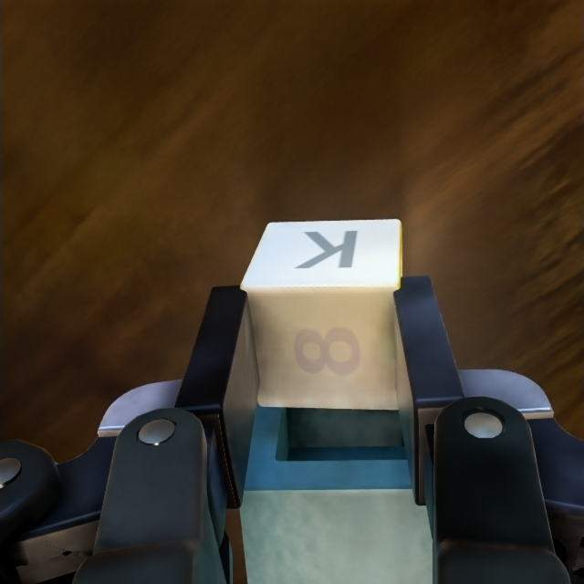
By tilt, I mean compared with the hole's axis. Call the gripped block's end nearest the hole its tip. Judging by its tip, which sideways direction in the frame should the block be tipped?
Left
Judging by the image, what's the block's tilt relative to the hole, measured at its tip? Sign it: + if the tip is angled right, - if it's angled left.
1.8°
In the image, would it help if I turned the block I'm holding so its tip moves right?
No
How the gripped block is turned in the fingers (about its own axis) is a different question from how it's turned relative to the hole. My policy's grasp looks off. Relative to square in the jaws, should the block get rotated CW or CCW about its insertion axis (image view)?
CCW
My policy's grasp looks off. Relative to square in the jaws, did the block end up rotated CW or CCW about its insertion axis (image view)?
CW
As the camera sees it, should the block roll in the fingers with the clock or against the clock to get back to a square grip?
against the clock
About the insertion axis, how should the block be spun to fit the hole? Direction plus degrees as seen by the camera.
CCW 6.0°
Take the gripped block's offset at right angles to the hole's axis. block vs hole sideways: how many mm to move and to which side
2 mm, right
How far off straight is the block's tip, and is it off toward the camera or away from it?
8.0°, away from the camera
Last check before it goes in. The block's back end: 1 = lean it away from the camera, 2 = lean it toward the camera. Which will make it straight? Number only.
1
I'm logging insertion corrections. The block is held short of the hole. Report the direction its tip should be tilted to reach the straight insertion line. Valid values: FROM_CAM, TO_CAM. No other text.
TO_CAM
